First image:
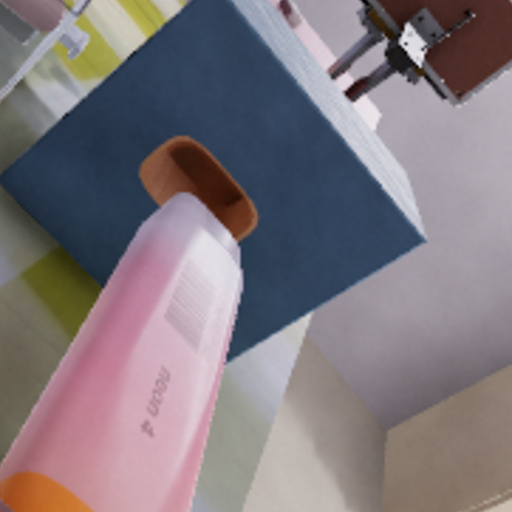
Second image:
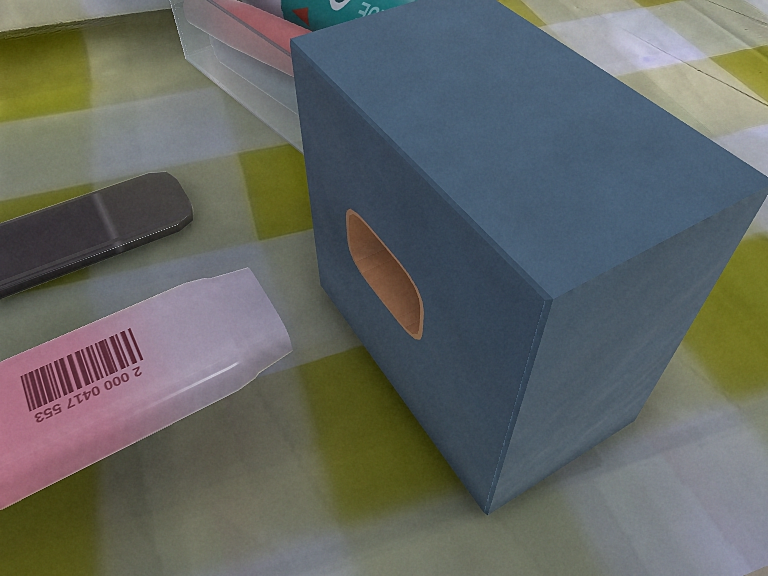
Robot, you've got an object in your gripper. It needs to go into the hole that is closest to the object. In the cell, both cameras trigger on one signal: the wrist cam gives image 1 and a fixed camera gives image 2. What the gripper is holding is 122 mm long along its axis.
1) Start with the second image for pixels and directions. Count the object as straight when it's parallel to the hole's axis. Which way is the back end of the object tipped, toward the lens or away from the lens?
Away from the lens
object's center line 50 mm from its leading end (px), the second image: (23, 422)
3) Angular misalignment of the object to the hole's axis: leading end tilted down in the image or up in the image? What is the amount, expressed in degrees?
up, 1°
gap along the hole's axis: 27.7 mm
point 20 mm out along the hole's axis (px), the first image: (186, 229)
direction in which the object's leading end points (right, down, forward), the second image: [0.86, -0.41, 0.30]
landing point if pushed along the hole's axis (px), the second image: (383, 257)
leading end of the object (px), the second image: (269, 308)
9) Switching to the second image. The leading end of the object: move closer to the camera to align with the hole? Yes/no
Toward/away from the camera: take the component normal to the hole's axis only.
no
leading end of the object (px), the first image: (201, 231)
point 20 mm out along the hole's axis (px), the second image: (304, 309)
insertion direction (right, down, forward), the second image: [0.85, -0.40, 0.33]
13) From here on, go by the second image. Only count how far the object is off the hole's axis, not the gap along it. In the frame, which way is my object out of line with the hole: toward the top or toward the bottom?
top
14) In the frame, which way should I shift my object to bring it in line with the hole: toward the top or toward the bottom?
bottom
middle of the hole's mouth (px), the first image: (198, 196)
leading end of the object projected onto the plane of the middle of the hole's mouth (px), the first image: (216, 184)
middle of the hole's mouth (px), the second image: (382, 273)
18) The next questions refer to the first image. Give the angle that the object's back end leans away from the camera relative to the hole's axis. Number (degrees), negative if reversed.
1
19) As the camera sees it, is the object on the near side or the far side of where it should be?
the near side
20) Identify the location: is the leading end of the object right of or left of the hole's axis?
right
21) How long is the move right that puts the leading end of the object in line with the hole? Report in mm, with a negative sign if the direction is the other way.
-3.5
